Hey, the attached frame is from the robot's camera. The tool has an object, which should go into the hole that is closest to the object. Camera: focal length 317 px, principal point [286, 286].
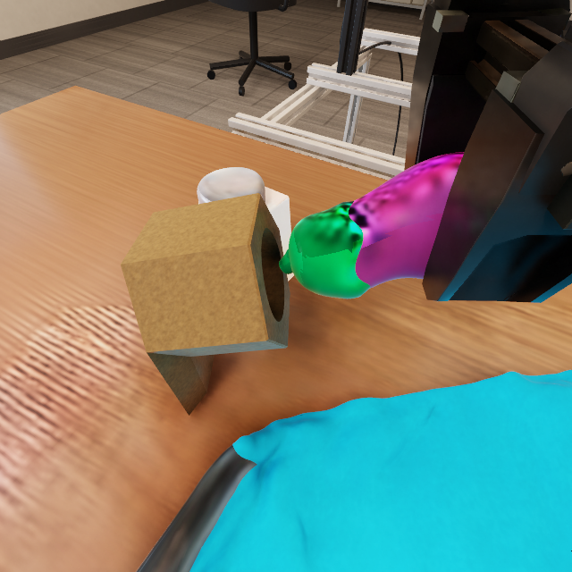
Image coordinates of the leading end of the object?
[279, 266]

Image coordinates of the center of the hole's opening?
[274, 274]

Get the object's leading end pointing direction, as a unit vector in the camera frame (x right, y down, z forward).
[-0.96, 0.20, 0.19]

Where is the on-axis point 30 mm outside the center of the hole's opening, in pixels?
[374, 261]

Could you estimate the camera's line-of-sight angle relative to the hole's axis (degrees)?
78

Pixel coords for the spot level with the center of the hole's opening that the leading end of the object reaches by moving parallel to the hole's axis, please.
[273, 267]

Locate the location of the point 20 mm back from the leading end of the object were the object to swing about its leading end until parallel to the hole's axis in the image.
[345, 257]

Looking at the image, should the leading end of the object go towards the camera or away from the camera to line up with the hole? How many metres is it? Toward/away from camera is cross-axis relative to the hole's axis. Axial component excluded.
0.0003 m away

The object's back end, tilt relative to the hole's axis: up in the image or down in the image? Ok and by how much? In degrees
4° up

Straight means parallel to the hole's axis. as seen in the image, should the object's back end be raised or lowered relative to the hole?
it should be lowered.
